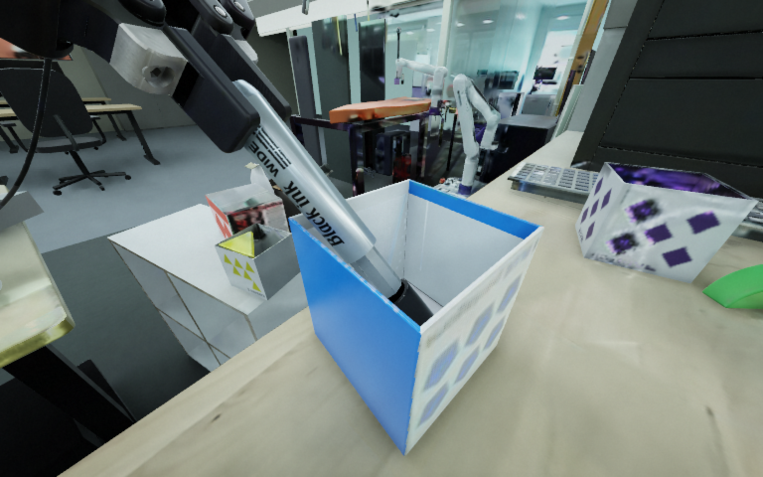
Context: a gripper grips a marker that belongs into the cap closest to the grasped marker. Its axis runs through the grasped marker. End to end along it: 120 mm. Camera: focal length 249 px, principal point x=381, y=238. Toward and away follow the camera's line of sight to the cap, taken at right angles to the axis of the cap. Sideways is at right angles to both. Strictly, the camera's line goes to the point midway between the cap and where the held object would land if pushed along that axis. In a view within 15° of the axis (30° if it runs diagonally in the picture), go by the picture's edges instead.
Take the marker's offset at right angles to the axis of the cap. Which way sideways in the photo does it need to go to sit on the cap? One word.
left
